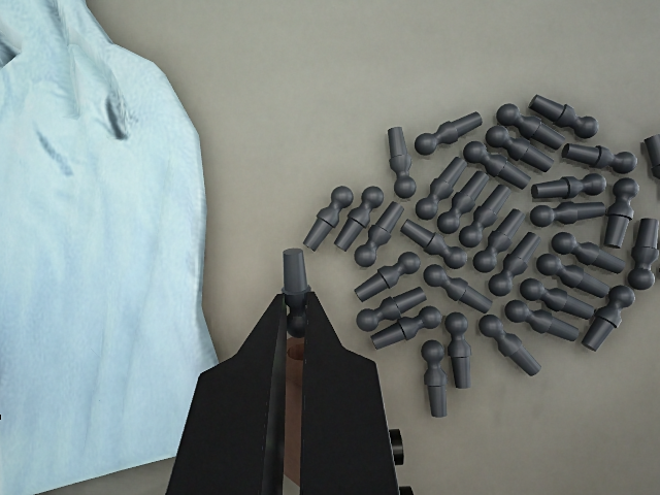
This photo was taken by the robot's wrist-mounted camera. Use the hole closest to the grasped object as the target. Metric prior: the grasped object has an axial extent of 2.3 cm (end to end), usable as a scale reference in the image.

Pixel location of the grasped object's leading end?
(300, 336)
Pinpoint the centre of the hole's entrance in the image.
(303, 351)
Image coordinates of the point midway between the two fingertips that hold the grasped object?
(297, 295)
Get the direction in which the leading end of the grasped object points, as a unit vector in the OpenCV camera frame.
[0.05, 0.94, 0.33]
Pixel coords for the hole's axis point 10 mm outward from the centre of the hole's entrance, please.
(301, 316)
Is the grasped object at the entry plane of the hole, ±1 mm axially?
no
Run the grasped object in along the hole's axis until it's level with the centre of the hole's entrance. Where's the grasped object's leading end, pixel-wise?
(301, 352)
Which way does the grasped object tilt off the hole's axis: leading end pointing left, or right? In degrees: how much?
1° right
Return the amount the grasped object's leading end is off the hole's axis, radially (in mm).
1
